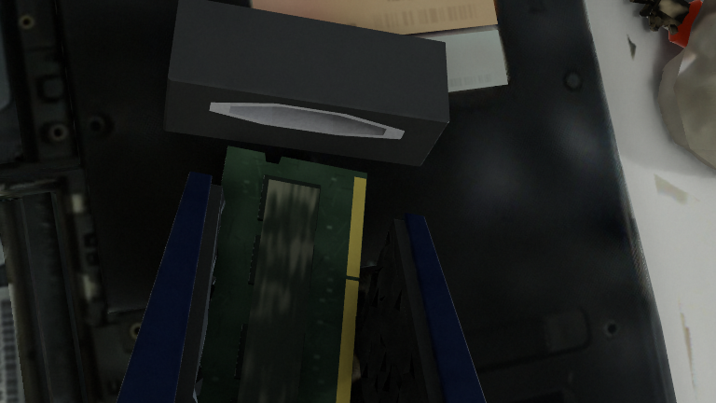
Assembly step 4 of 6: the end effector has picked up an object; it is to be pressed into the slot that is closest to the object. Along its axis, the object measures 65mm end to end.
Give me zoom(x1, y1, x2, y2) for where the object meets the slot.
zoom(100, 13, 490, 403)
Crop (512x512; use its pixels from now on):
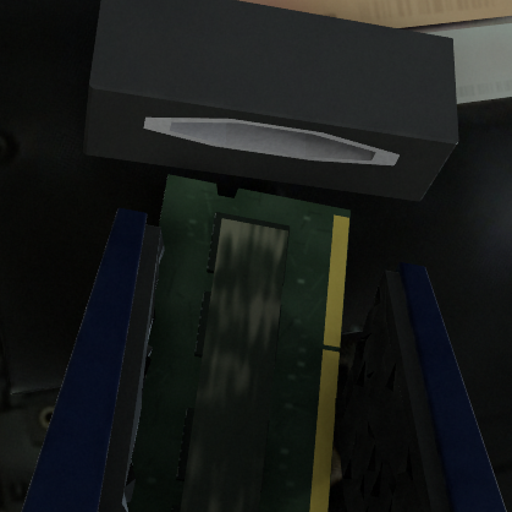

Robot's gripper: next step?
Tilt the object's rear end 4° right, pivoting on its leading end. Shift the object 1.9 mm right and 1.8 mm towards the camera. Then push it straight in.

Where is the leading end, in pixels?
(260, 194)

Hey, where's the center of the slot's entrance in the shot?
(274, 140)

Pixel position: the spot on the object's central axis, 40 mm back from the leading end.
(229, 438)

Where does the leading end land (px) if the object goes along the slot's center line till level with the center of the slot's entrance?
(262, 146)

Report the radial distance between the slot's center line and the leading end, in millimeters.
2.6 mm
